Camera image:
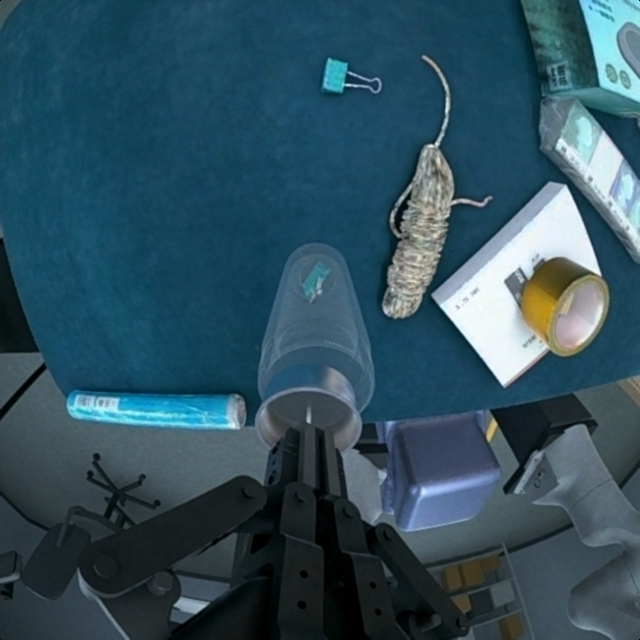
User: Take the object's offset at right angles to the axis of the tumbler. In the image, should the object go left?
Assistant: No

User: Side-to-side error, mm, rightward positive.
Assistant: -4 mm

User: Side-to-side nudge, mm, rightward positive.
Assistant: 4 mm

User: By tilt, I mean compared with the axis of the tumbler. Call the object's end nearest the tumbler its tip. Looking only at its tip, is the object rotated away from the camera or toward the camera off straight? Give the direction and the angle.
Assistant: Away from the camera, 3°

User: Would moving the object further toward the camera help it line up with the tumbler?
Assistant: Yes
